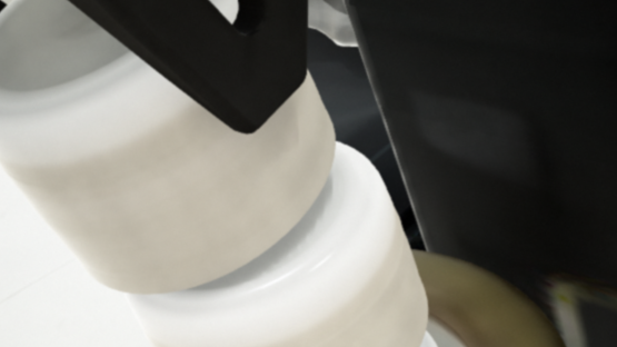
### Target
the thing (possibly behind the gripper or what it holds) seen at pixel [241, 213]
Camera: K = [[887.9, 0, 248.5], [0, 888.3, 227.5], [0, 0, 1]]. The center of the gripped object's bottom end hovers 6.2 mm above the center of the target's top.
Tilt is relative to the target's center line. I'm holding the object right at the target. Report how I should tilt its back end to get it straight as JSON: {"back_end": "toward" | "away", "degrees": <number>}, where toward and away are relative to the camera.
{"back_end": "away", "degrees": 5.9}
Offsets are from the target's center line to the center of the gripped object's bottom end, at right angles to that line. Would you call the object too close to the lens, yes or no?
No
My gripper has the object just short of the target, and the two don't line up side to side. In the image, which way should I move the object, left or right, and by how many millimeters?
Right, 4.4 mm
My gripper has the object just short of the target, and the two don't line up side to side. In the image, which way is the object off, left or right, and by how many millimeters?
Left, 4.4 mm
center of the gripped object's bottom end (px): [199, 180]
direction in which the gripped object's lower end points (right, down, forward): [0.39, 0.66, 0.64]
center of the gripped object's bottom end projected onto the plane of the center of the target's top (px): [212, 205]
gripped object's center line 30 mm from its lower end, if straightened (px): [130, 41]
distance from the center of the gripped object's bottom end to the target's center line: 8.1 mm
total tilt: 7.3°
